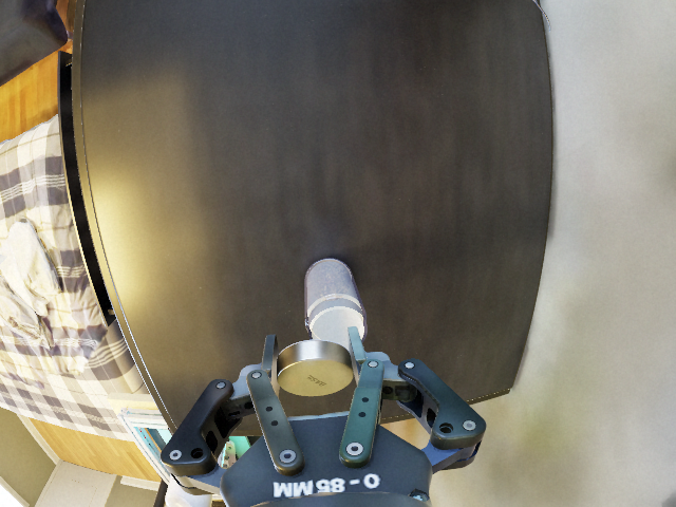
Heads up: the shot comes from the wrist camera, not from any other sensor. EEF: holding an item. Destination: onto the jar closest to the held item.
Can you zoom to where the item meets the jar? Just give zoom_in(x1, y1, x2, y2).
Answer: zoom_in(240, 240, 400, 400)
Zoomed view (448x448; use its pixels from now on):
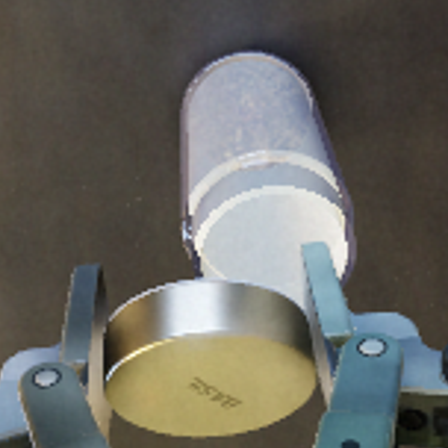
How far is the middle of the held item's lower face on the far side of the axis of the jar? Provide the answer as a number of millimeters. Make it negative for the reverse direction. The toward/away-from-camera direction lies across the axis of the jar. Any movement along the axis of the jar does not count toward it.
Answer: 3
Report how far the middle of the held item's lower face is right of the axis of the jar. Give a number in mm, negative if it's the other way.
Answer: -17
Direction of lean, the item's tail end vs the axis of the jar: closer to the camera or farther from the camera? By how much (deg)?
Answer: 19 degrees farther
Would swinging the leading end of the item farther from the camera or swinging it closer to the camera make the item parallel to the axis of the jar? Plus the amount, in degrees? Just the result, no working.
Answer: 19 degrees farther
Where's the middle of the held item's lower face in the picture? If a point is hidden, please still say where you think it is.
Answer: (206, 337)
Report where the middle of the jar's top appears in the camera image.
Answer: (269, 231)
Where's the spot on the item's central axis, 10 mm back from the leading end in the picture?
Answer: (210, 377)
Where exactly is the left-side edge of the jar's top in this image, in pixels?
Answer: (184, 240)
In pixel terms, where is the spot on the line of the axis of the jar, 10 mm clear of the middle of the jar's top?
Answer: (273, 253)
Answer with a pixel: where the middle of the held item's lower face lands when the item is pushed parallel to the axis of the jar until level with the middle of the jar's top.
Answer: (202, 249)
